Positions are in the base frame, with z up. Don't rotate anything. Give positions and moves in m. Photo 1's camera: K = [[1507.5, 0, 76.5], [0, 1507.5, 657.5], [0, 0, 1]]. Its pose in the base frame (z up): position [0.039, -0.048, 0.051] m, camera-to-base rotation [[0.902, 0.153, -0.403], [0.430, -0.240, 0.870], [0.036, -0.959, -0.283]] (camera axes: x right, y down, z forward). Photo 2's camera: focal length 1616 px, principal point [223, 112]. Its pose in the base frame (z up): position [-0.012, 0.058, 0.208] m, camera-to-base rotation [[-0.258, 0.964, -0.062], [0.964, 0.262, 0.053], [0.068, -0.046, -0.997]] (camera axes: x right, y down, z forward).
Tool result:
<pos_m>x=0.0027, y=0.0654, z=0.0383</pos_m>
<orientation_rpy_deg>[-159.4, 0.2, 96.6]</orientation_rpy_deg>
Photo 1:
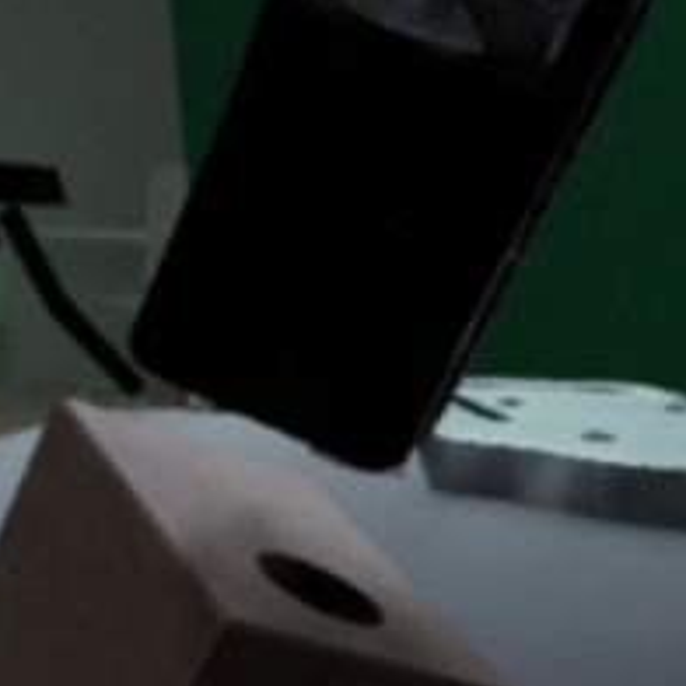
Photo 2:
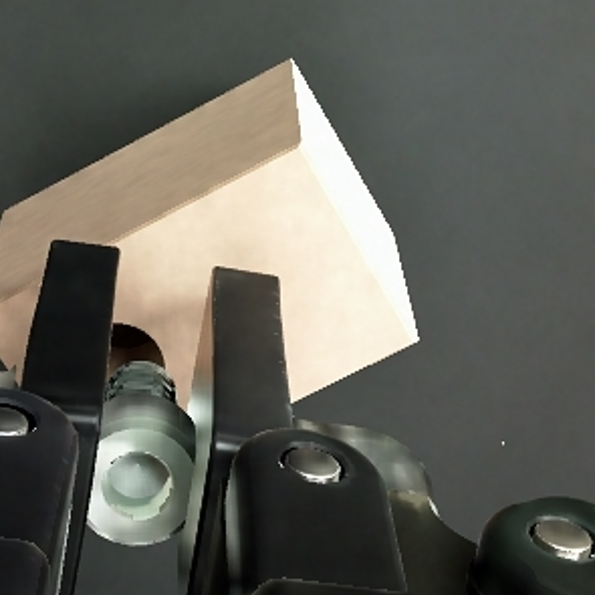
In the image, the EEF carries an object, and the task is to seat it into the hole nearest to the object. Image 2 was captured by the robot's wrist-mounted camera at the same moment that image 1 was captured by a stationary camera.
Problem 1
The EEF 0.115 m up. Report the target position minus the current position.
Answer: x=0.0000, y=0.0000, z=0.1150
